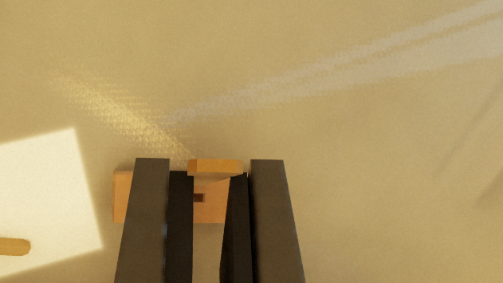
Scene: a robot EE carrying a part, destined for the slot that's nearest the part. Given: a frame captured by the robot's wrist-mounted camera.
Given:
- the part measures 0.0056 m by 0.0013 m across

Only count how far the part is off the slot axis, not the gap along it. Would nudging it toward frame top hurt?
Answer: Yes

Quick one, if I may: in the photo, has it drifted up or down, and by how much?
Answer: Up, 4.4 mm

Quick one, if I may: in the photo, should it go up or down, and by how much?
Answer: Down, 4.4 mm

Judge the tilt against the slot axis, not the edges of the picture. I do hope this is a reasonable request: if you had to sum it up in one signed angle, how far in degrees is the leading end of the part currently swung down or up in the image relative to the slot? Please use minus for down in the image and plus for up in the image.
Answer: -4.2°

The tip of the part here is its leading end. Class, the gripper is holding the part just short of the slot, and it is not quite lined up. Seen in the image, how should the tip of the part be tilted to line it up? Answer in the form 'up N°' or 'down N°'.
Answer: up 4.2°

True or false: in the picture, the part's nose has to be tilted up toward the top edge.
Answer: True

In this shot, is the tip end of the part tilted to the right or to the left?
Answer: It's tilted to the right.
